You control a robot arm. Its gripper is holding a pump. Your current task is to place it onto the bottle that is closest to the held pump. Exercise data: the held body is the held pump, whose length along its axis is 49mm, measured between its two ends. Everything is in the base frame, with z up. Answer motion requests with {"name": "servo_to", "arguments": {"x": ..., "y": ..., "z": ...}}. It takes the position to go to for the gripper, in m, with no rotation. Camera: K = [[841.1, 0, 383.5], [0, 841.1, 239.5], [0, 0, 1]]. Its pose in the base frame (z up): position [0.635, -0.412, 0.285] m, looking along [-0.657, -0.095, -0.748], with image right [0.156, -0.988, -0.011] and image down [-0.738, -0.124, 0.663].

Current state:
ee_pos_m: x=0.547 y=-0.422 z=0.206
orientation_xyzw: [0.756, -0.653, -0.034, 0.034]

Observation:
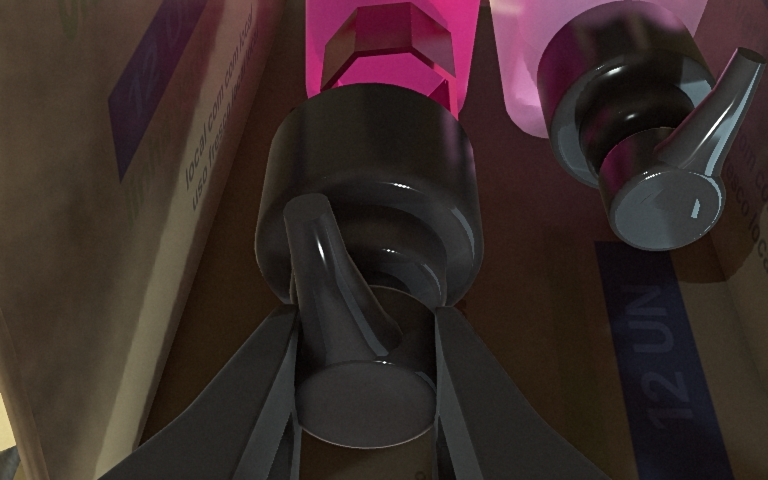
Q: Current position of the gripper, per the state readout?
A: x=0.547 y=-0.422 z=0.206
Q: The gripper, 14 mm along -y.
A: {"name": "servo_to", "arguments": {"x": 0.547, "y": -0.436, "z": 0.206}}
